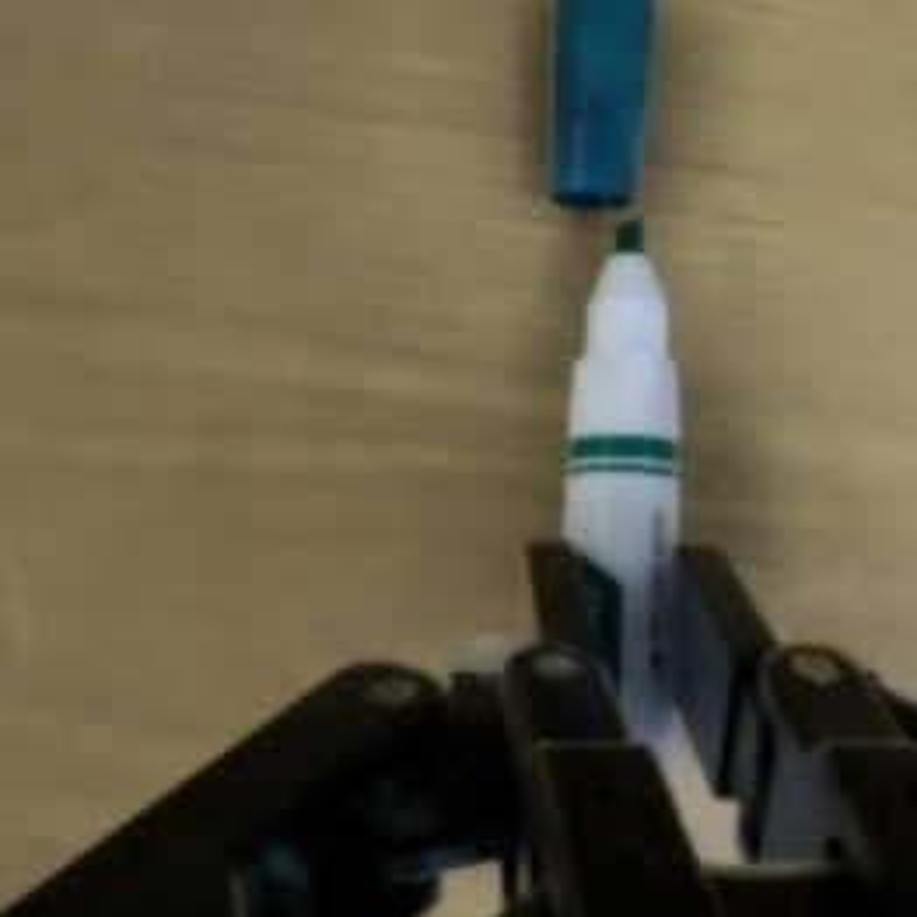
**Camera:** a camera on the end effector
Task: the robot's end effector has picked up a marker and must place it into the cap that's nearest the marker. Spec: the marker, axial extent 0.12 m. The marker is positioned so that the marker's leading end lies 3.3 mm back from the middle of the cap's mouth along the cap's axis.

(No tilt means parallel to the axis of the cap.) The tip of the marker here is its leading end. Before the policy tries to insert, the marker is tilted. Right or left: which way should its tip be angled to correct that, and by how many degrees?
Right, 2 degrees

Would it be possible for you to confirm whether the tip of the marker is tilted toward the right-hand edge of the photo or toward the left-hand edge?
It is tilted toward the left-hand edge.

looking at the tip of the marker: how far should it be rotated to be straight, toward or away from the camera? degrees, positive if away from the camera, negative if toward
-7°

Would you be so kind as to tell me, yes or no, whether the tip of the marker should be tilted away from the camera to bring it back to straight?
No

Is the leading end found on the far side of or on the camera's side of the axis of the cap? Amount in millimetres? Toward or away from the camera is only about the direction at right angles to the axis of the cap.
Hard to tell from this view: somewhere between 9.0 mm to the camera's side and 2.0 mm to the far side. I'd look again from closer, or from another side.
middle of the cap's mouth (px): (591, 201)
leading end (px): (632, 215)
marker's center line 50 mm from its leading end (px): (623, 527)
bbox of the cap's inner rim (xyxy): [552, 191, 631, 210]
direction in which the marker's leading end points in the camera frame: [0.04, -0.99, 0.10]
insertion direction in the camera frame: [0.06, -1.00, -0.03]
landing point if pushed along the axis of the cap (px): (633, 195)
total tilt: 8°
